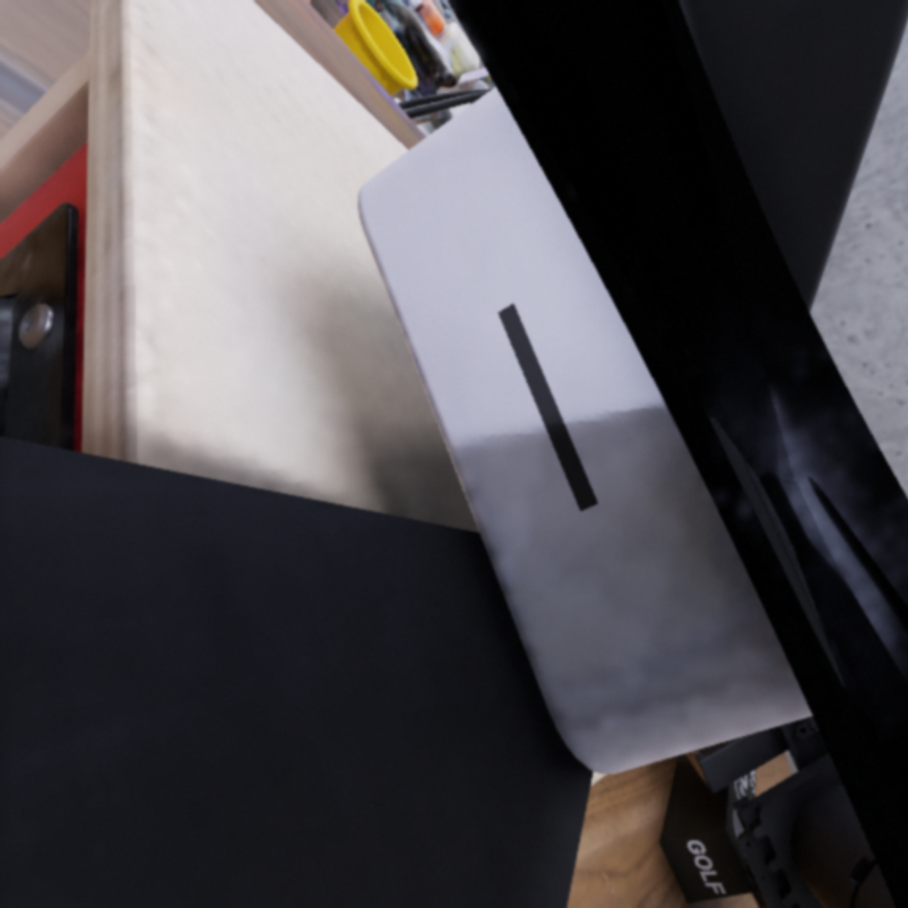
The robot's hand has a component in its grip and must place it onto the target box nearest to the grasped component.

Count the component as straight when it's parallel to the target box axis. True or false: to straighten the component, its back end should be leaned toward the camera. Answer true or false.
true
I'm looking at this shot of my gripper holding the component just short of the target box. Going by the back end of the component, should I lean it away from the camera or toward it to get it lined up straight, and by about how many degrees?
Toward the camera, 2°
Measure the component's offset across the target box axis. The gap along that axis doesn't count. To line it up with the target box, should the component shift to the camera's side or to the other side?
the other side
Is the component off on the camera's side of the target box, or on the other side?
the camera's side
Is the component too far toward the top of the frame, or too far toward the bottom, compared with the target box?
Too far toward the bottom
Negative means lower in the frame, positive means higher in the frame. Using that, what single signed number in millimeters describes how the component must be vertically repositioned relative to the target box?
+14.5 mm
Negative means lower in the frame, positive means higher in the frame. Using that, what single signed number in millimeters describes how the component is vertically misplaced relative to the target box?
-14.5 mm
